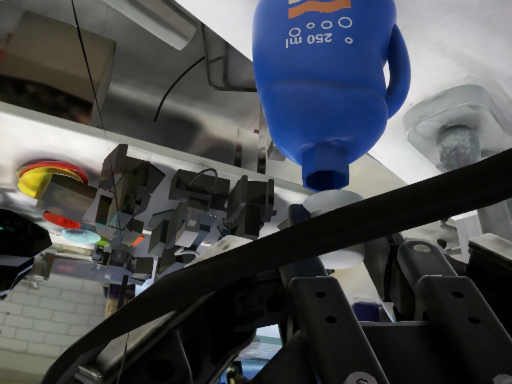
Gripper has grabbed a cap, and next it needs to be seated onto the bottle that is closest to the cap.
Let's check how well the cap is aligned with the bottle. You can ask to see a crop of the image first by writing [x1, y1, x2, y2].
[270, 150, 420, 300]
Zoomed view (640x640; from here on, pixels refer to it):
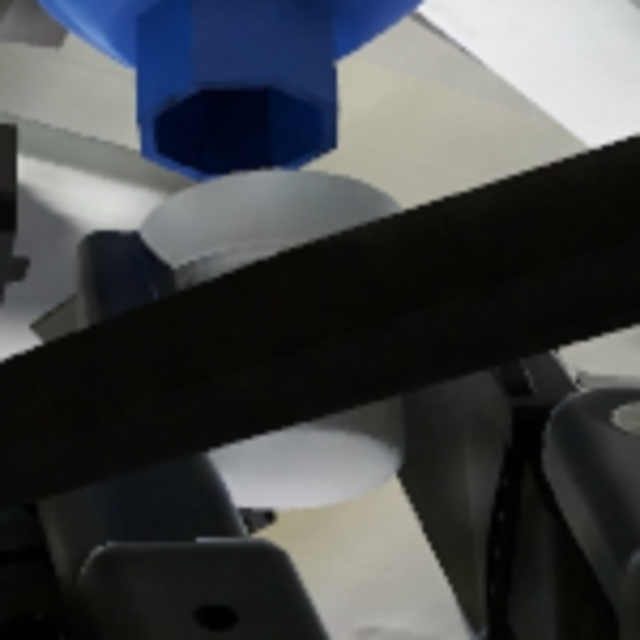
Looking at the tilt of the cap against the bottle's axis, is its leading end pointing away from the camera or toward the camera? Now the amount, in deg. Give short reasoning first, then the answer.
Leading end at (271, 234)
20 mm back along its center line: (291, 435)
If it were straight, that would be at (282, 437)
The difference has a component of 1.3 px toward the camera
At about 4.24 px/mm, that's 1.3 / 4.24 = 0.3 mm
Its rear end leans asin(0.3 / 20) = 1° that way, so its leading end points away from the camera
So: away, 1 degree
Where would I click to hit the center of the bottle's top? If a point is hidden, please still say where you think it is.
(237, 133)
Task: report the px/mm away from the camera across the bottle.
5.4
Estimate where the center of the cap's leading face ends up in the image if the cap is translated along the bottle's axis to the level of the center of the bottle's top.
(266, 141)
